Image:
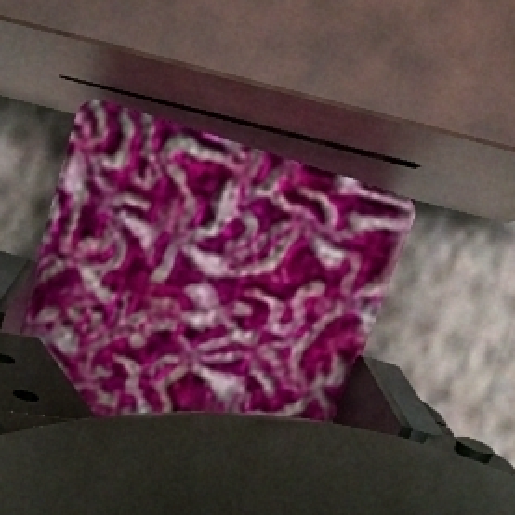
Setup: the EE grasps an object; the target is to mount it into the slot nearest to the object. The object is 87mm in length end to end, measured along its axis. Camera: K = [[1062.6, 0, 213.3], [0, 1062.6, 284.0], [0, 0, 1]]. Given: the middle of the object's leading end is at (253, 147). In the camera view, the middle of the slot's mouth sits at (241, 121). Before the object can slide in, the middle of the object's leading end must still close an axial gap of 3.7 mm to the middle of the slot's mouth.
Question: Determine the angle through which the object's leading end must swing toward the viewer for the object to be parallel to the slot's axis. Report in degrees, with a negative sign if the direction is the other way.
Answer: -17

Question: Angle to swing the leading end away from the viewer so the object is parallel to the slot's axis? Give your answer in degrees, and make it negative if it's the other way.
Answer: 17
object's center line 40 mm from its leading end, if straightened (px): (195, 391)

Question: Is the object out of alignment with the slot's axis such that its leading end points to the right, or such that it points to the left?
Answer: right

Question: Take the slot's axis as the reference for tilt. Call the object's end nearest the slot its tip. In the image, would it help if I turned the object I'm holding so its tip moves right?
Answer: No
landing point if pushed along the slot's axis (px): (258, 125)
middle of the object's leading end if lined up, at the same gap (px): (236, 143)
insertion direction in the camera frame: [0.23, -0.97, 0.07]
